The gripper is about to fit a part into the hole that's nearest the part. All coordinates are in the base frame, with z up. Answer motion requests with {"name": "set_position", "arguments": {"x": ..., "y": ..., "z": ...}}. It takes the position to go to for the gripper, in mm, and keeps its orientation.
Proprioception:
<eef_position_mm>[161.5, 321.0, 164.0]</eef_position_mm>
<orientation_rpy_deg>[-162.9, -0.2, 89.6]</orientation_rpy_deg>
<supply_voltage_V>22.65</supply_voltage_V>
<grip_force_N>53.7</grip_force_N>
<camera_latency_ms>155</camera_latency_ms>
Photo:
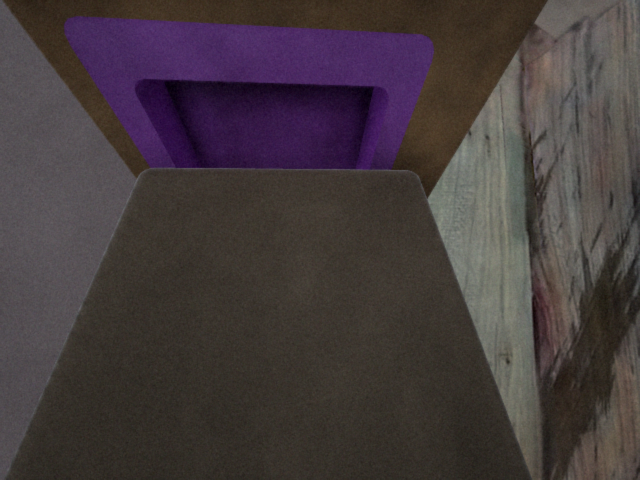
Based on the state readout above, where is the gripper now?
[161.5, 321.0, 164.0]
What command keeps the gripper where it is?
{"name": "set_position", "arguments": {"x": 161.5, "y": 321.0, "z": 164.0}}
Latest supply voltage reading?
22.65 V
